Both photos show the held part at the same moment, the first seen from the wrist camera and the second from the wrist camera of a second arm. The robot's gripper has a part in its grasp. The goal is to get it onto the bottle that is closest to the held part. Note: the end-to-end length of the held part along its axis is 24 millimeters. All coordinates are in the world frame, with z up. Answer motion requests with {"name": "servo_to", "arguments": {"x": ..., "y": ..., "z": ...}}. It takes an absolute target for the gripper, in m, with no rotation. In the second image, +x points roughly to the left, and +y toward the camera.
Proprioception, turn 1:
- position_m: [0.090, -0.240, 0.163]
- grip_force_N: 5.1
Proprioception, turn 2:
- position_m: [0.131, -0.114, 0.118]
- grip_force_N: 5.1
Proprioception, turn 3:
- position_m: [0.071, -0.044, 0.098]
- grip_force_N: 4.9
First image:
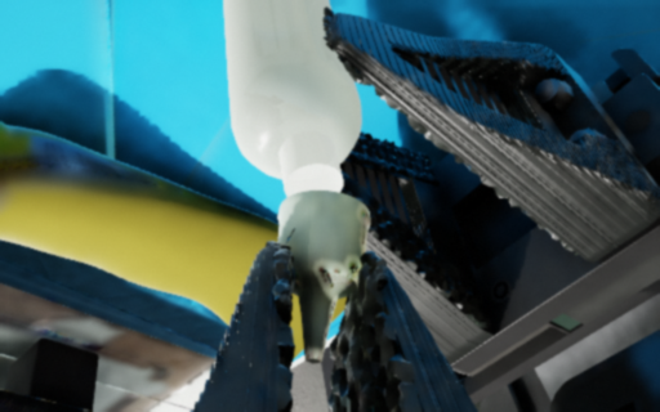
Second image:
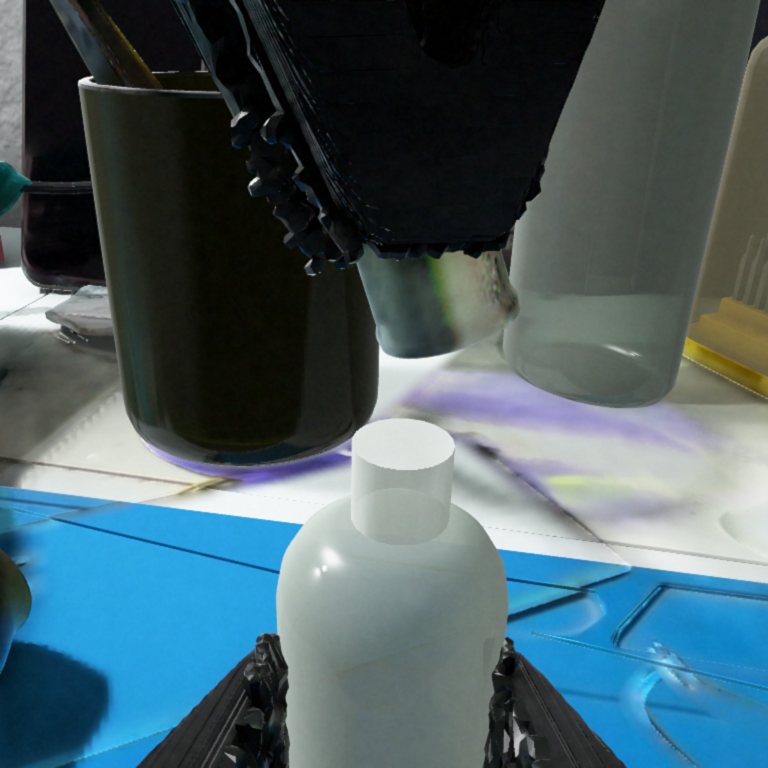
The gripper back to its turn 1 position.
{"name": "servo_to", "arguments": {"x": 0.090, "y": -0.240, "z": 0.163}}

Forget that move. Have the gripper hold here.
{"name": "servo_to", "arguments": {"x": 0.071, "y": -0.044, "z": 0.098}}

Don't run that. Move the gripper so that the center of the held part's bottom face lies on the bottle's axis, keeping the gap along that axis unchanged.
{"name": "servo_to", "arguments": {"x": 0.076, "y": -0.041, "z": 0.098}}
